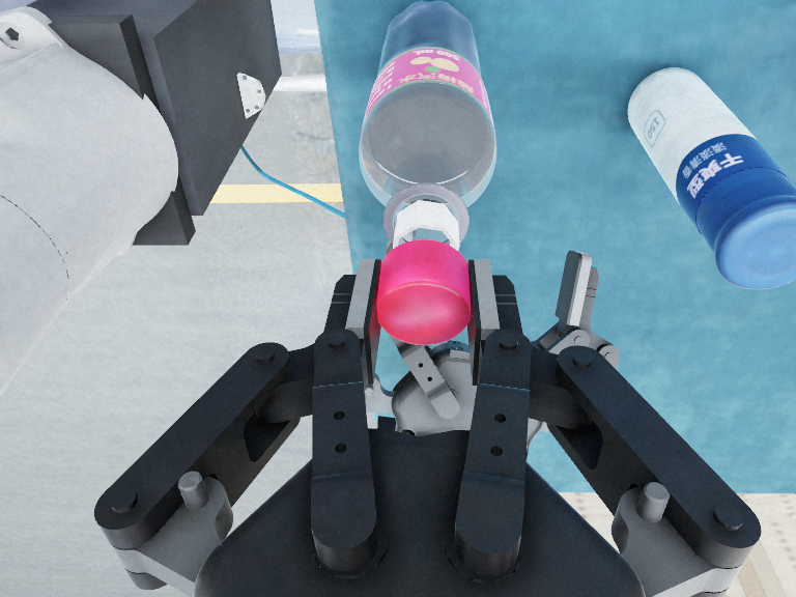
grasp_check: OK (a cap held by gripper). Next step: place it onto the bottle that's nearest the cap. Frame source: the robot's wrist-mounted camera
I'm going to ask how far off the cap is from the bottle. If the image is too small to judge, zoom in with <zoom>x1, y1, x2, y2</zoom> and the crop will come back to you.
<zoom>330, 200, 510, 380</zoom>
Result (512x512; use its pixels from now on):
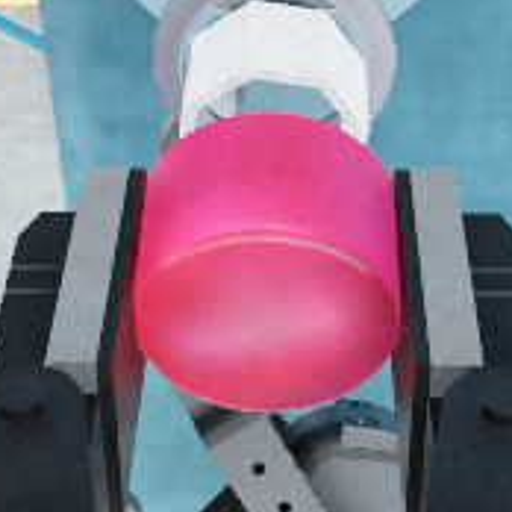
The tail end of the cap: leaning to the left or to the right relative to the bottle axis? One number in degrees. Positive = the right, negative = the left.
-0.8
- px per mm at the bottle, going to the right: 8.0
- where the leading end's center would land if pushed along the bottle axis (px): [271, 134]
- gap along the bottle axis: 15.9 mm
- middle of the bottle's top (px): [271, 149]
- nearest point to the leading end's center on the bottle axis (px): [269, 227]
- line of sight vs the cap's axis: 42.3°
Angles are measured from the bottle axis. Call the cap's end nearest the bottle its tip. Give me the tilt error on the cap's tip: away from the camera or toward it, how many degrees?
Toward the camera, 4.8°
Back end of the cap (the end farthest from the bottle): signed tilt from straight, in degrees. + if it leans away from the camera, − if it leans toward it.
4.8°
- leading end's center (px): [269, 212]
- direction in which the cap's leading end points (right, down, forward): [0.06, -0.70, 0.71]
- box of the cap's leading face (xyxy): [142, 113, 397, 301]
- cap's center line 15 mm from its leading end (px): [266, 303]
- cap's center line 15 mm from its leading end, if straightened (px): [267, 295]
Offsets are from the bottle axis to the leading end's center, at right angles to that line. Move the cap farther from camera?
Yes
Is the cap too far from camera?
No
